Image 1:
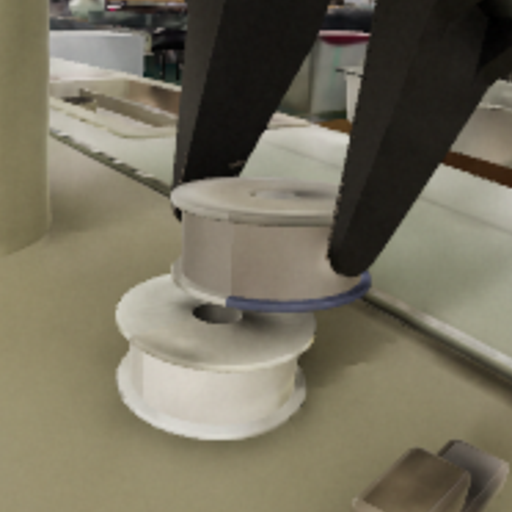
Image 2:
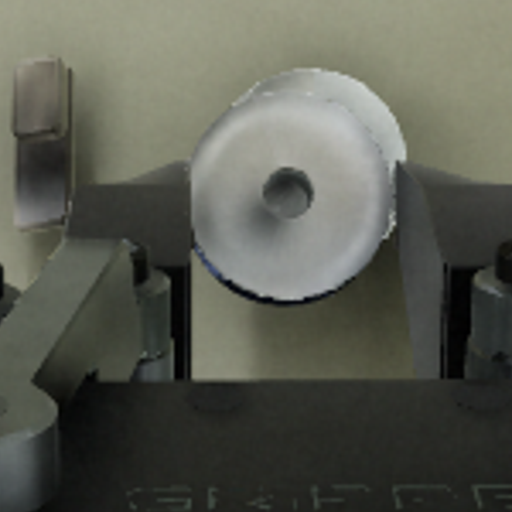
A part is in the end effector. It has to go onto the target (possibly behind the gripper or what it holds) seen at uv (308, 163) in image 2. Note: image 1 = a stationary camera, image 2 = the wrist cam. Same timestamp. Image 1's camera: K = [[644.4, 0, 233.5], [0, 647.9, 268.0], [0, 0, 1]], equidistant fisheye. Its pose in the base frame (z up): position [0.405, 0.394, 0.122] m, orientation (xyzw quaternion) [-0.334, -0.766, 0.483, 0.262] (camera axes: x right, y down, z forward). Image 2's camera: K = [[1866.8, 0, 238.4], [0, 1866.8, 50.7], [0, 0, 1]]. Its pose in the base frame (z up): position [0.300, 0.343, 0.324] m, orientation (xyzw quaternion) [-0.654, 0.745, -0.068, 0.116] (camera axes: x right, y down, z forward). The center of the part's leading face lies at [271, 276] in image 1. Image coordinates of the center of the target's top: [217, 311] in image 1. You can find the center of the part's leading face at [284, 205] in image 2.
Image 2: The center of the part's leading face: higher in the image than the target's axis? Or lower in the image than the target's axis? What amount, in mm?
6.3 mm lower

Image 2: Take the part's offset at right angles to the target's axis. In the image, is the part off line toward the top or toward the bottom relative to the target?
Toward the bottom

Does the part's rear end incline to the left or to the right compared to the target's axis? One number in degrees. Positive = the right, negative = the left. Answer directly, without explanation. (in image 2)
6

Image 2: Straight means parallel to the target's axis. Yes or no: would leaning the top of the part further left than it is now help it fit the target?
yes
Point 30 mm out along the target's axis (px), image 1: [236, 71]
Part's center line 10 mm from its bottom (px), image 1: [274, 199]
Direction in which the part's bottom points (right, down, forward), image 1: [-0.03, 0.95, 0.30]
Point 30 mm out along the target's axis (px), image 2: [295, 113]
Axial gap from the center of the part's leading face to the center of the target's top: 4.3 mm
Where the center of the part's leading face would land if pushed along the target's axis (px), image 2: [286, 211]
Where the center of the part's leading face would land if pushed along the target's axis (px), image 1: [267, 306]

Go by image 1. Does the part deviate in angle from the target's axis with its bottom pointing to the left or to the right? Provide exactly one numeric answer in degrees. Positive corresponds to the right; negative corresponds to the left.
3

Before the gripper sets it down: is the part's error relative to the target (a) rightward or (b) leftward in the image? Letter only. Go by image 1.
a

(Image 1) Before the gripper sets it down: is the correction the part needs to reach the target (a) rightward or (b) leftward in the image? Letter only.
b
